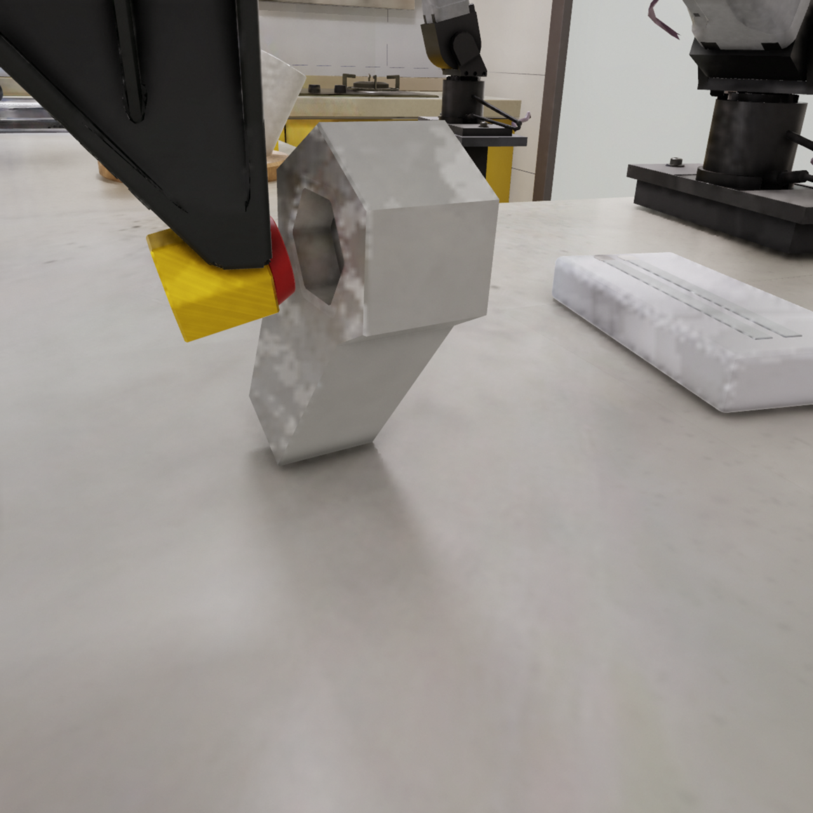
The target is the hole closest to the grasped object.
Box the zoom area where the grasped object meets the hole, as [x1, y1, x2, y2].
[130, 130, 420, 420]
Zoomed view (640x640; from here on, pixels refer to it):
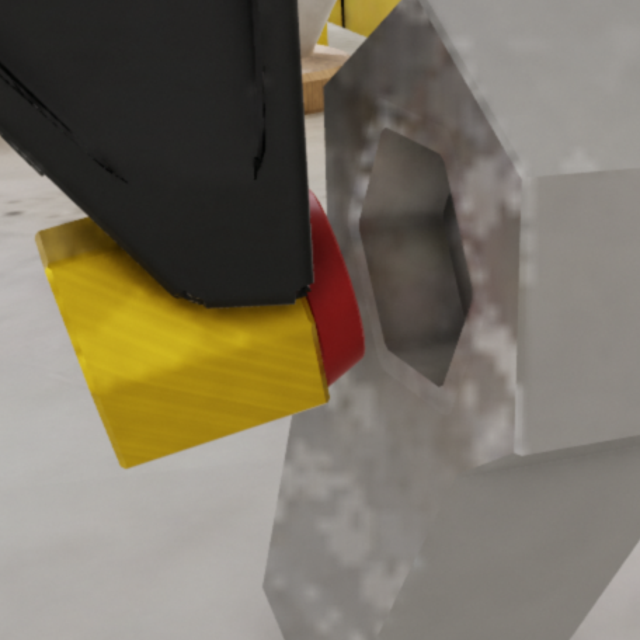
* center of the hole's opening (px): (412,257)
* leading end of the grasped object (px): (335,272)
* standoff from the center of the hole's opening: 6.8 mm
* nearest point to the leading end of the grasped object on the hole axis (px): (350,264)
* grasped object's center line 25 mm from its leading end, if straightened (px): (91,299)
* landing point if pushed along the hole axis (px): (396,266)

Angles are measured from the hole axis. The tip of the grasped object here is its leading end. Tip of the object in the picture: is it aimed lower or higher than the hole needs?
higher

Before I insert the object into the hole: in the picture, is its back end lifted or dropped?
Dropped

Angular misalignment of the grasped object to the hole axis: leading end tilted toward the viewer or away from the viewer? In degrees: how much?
toward, 13.5 degrees

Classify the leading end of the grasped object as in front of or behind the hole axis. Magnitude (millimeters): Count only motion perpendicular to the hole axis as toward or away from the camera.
behind, 4.4 mm

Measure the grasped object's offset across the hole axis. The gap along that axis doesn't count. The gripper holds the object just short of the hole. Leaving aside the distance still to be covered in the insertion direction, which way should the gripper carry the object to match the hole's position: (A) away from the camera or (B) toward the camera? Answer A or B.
B

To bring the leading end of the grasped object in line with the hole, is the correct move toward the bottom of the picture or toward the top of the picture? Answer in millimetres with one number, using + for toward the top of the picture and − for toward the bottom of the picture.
0.6

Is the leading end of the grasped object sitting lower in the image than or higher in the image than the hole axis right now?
lower
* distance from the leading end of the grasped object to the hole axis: 4.5 mm
